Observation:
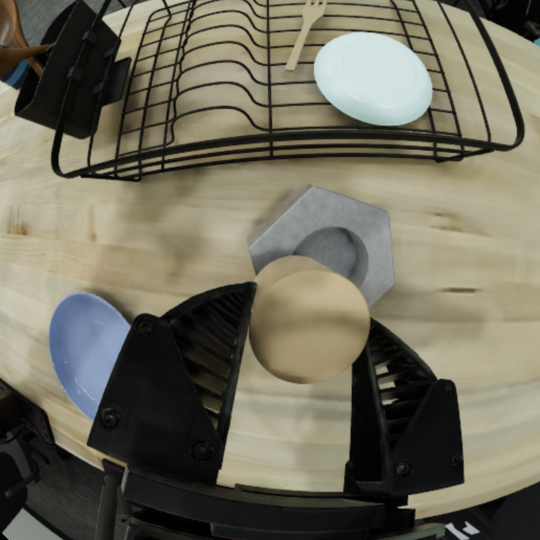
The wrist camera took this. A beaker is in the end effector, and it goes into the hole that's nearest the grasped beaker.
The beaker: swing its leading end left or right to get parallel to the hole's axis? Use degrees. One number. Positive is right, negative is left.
-3
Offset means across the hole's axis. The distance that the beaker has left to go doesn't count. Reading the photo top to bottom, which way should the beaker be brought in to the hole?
Toward the top
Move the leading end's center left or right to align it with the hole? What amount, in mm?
right, 30.8 mm
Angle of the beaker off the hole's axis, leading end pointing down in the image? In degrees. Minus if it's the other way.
11
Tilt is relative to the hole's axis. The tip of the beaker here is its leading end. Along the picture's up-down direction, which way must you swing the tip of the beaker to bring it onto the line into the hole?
Upward
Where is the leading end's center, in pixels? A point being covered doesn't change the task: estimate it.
(293, 299)
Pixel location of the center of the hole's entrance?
(330, 268)
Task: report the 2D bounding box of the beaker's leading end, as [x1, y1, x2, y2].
[249, 255, 336, 339]
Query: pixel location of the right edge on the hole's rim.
(368, 265)
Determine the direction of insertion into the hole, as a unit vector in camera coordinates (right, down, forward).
[-0.19, -0.30, 0.93]
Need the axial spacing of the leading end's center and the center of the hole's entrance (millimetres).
18.5 mm
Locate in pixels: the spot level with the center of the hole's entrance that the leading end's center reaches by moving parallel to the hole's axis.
(288, 287)
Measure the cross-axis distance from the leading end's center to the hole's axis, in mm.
33.3 mm
